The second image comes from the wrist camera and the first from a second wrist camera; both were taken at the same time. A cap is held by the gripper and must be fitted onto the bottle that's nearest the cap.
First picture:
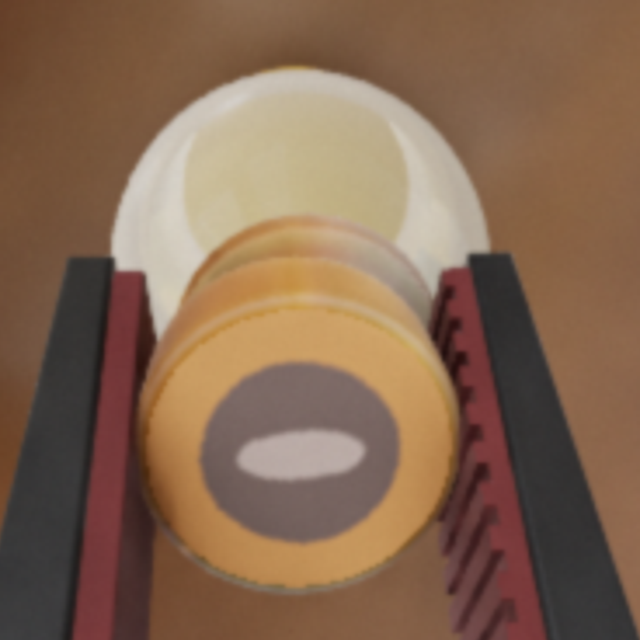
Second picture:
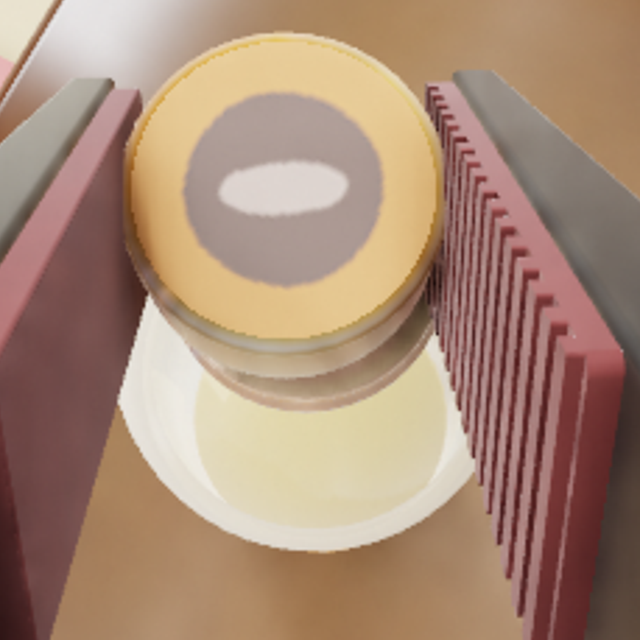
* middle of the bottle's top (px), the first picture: (309, 361)
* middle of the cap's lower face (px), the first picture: (295, 400)
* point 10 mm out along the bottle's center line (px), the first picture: (311, 390)
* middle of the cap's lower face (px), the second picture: (285, 229)
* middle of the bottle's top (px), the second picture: (305, 261)
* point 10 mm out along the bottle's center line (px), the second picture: (303, 236)
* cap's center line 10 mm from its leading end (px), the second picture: (283, 200)
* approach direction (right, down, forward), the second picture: [0.04, 0.11, 0.99]
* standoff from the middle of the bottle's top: 0.0129 m
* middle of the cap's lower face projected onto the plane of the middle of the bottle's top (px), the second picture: (289, 261)
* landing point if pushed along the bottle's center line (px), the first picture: (294, 361)

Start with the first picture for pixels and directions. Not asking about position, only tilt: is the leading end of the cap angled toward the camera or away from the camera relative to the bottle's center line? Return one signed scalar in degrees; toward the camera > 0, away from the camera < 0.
1

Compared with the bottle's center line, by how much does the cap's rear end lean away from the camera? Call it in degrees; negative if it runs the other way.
1

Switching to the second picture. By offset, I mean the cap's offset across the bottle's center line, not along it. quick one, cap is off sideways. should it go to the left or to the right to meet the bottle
to the right

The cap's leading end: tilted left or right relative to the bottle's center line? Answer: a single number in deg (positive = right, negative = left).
-2
